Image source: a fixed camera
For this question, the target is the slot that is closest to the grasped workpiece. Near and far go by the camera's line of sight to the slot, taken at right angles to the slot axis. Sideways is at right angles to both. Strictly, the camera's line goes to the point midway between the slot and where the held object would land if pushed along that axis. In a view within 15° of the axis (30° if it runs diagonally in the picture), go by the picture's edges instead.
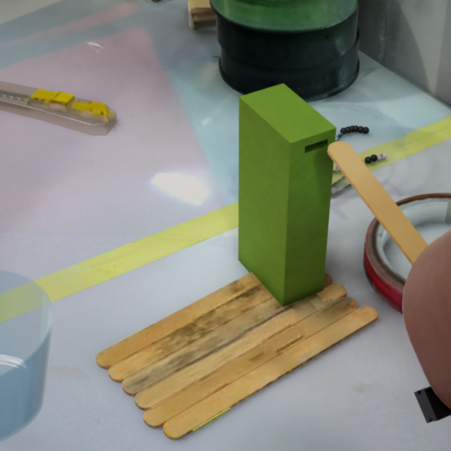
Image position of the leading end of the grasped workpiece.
(334, 143)
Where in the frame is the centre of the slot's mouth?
(316, 146)
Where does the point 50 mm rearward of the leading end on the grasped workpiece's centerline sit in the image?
(405, 235)
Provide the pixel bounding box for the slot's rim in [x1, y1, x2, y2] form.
[304, 138, 327, 153]
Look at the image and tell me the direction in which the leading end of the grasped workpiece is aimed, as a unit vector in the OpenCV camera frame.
[-0.43, -0.70, 0.57]
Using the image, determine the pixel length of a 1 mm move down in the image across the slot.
2.5
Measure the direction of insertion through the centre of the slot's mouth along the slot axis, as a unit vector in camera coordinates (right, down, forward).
[-0.49, -0.55, 0.68]
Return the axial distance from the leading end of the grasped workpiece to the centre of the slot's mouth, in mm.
13.6 mm
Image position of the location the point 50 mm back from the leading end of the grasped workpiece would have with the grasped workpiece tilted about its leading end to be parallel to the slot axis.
(416, 213)
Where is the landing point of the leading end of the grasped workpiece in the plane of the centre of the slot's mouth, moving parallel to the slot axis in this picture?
(314, 126)
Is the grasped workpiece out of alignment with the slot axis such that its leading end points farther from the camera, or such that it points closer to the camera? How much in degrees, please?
Closer, 6°
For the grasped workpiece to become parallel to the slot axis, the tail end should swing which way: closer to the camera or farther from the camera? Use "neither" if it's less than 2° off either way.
Closer
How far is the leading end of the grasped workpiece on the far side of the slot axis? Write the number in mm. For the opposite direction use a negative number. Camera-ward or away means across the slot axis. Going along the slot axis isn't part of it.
-8.1
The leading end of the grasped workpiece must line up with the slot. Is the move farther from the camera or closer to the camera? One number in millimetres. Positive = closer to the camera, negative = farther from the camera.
-8.1
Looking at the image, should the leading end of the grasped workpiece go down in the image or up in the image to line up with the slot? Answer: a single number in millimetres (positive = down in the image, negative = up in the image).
+5.4
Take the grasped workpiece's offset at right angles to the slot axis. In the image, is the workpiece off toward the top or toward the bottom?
Top
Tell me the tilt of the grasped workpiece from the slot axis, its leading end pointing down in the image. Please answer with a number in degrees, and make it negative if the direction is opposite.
-9
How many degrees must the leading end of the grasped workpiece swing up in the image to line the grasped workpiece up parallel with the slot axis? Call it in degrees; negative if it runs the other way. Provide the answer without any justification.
-9
